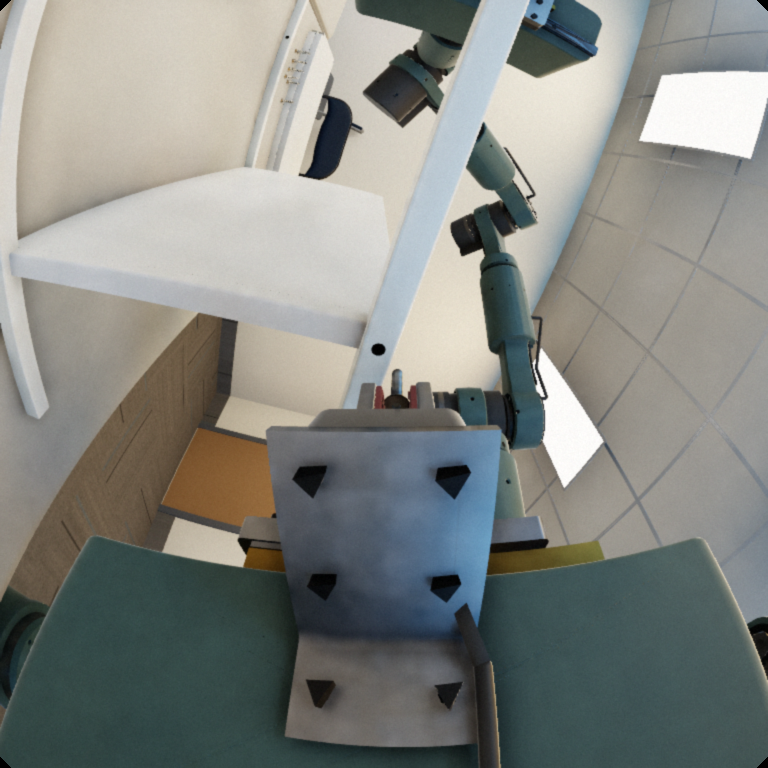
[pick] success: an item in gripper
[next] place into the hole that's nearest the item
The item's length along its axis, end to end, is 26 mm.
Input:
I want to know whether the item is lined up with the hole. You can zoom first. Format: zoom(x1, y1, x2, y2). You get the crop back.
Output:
zoom(330, 310, 450, 430)
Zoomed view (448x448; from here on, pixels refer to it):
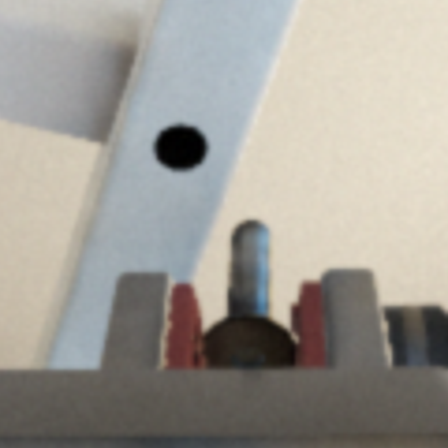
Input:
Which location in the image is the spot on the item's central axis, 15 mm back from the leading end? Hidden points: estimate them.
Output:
(249, 303)
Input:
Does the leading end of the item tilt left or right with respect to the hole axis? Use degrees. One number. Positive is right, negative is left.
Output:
3
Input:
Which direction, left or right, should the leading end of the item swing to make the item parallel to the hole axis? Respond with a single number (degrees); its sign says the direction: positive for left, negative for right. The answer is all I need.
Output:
3
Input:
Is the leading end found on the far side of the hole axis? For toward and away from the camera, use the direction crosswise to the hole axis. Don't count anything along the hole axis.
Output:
Yes
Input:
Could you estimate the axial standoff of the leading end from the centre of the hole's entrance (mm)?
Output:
7
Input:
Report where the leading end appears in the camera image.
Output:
(251, 235)
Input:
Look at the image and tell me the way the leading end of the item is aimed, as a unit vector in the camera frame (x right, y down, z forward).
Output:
[0.05, -0.51, 0.86]
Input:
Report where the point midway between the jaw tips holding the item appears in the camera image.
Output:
(248, 345)
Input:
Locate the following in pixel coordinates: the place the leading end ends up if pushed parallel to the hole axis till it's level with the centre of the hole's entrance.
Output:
(248, 203)
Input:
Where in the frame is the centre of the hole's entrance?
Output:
(180, 148)
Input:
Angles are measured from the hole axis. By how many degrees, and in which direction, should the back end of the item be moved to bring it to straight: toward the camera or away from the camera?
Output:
5°, away from the camera
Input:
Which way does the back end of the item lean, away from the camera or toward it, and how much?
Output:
Toward the camera, 5 degrees.
